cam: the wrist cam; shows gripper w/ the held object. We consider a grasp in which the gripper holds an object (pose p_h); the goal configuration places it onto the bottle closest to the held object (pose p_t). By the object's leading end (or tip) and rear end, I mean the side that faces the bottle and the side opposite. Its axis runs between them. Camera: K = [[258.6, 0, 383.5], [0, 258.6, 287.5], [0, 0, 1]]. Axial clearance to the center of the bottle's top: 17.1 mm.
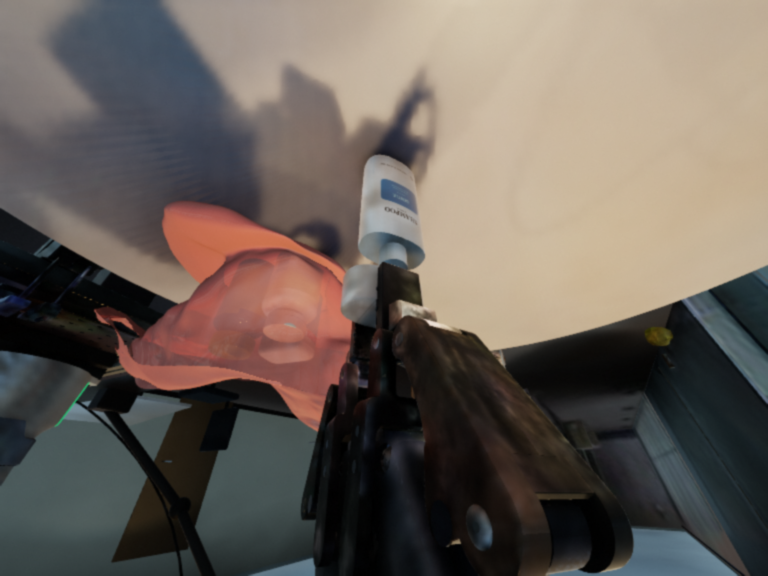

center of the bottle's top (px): (393, 269)
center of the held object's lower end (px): (383, 285)
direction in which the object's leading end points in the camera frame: [-0.02, -0.79, 0.61]
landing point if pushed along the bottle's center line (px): (383, 262)
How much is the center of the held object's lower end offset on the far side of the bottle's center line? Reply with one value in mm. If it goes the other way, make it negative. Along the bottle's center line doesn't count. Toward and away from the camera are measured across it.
-6
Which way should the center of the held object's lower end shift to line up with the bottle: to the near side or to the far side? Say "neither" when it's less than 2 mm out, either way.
far side
